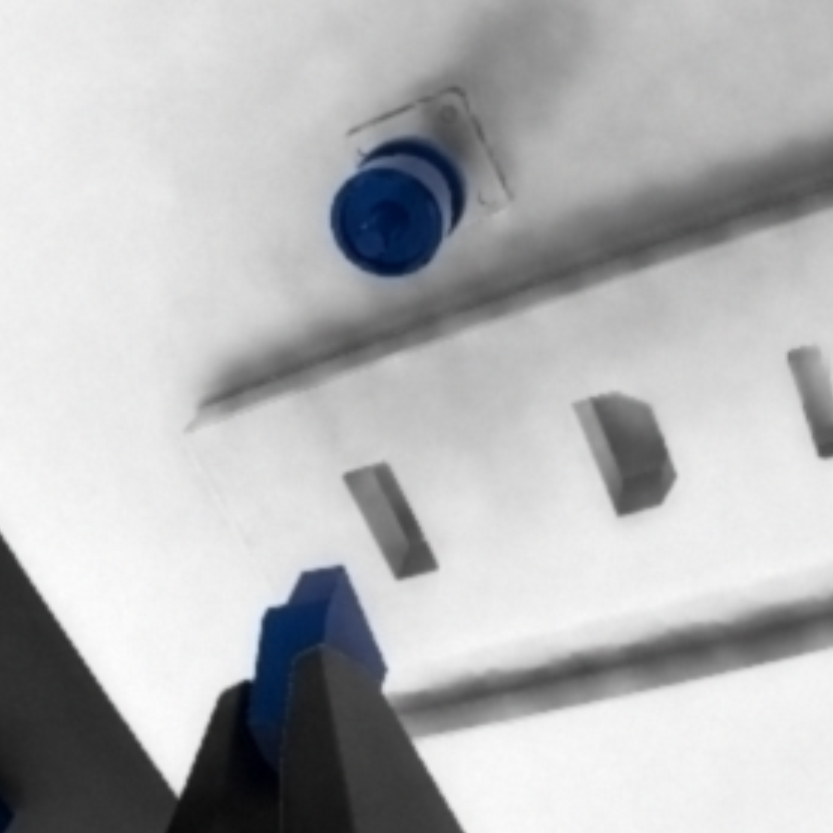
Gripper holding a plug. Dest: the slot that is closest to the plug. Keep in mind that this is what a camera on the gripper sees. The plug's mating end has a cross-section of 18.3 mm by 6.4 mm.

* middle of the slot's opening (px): (391, 522)
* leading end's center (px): (345, 622)
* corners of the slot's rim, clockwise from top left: (340, 474), (386, 460), (440, 569), (395, 580)
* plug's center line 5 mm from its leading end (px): (336, 644)
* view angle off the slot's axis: 34°
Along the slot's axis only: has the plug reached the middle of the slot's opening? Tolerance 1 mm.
no
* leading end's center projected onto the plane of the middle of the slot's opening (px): (377, 547)
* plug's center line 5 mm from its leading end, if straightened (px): (335, 643)
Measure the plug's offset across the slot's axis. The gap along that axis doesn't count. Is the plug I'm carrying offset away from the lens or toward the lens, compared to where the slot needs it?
It's offset away from the lens.
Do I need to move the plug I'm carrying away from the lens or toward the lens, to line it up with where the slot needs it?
I need to move it toward the lens.
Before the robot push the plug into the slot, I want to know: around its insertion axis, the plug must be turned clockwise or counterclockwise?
Counterclockwise
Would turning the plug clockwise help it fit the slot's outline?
No.
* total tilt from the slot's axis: 1°
